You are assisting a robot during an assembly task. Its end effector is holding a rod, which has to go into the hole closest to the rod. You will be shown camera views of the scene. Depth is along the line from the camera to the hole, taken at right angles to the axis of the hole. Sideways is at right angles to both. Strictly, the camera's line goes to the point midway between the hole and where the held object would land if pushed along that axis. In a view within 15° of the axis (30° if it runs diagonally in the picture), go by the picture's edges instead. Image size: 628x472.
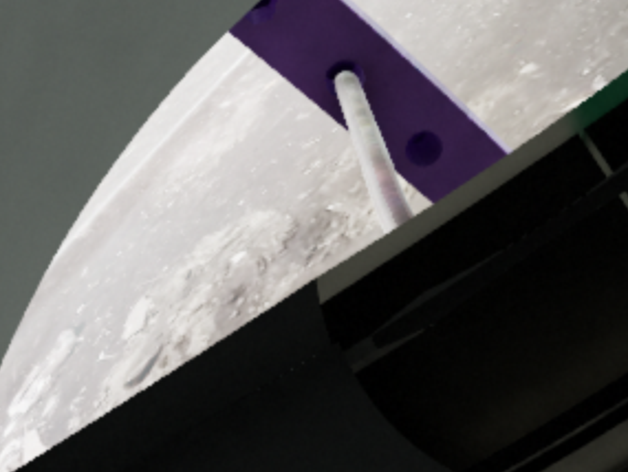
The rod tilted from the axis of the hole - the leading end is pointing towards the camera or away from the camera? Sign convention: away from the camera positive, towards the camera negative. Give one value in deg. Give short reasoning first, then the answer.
If it were straight, the rod would be seen about 19° from end-on
It's seen about 23° from end-on
Its tail end leans 23 - 19 = 4° away from the camera, so its leading end points towards the camera
So: -4
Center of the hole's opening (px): (344, 79)
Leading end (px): (345, 79)
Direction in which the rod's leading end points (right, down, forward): [-0.09, -0.49, 0.86]
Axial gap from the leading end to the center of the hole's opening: 0.6 mm
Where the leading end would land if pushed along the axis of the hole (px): (344, 79)
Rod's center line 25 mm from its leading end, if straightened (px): (357, 106)
